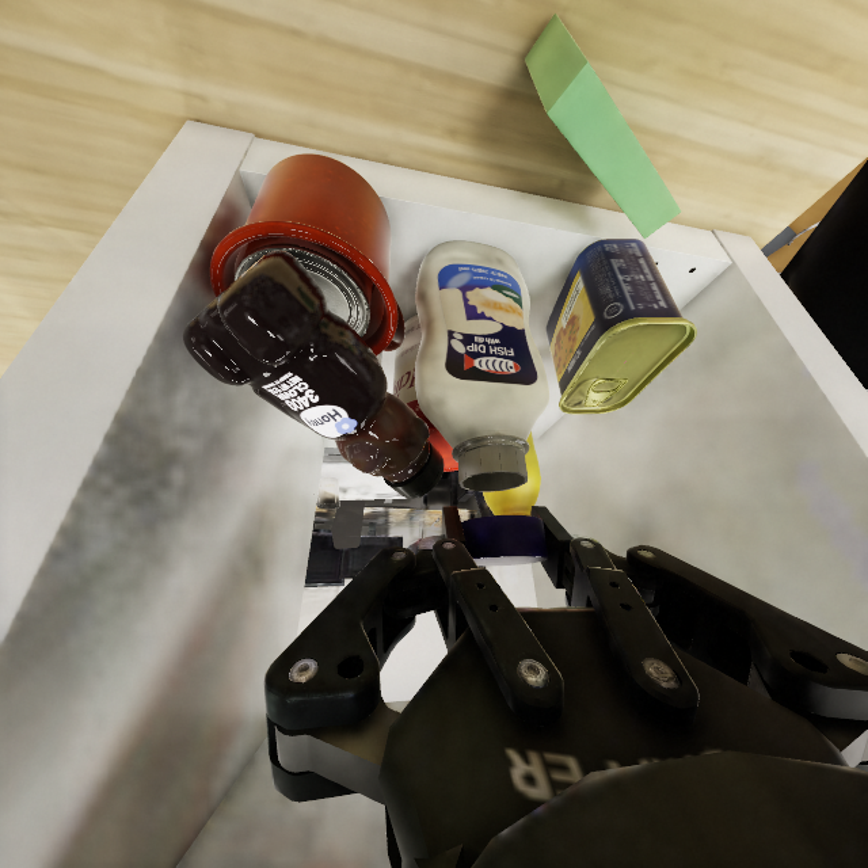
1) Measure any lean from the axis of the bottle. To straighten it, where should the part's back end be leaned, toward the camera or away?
It should be leaned away from the camera.

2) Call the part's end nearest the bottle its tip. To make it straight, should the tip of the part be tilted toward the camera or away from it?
The tip should be tilted 2° toward the camera.

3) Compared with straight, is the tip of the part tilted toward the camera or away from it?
The tip is tilted 2° away from the camera.
